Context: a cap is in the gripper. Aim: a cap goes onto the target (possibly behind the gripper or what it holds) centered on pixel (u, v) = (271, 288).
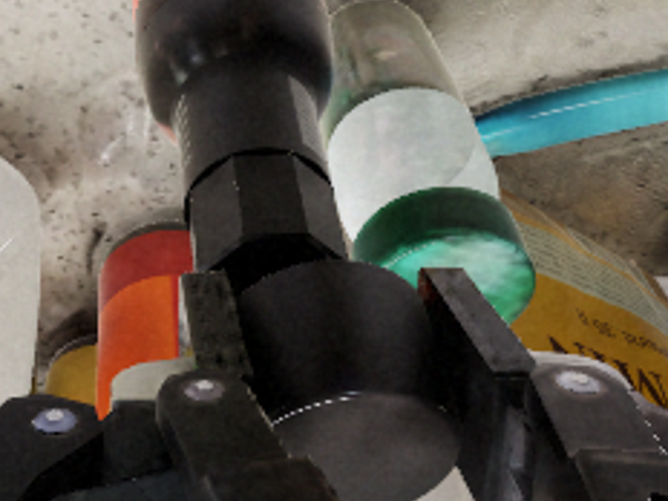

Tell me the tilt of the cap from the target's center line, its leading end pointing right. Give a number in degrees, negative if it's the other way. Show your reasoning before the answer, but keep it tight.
Leading end at x=319, y=332
20 mm back along its center line: x=341, y=432
If it were straight, that would be at x=339, y=432
The difference has a component of 1.7 px right
At about 6.77 px/mm, that's 1.7 / 6.77 = 0.3 mm
Its back end leans asin(0.3 / 20) = 1° that way, so its leading end points left
Final answer: -1

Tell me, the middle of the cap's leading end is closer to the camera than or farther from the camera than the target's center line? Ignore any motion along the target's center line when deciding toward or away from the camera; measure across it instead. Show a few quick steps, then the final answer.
Leading end at x=319, y=332, target at x=271, y=288
Gap along the axis ≈ 16.3 mm
Pushed straight on, it lands at x=305, y=263
Its miss has a component of 19.5 px closer to the camera
Scale that way ≈ 3.92 px/mm
Offset = 19.5 / 3.92 = 5.0 mm
Final answer: Closer

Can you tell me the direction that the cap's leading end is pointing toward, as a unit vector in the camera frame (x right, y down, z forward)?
[-0.02, -0.66, 0.76]
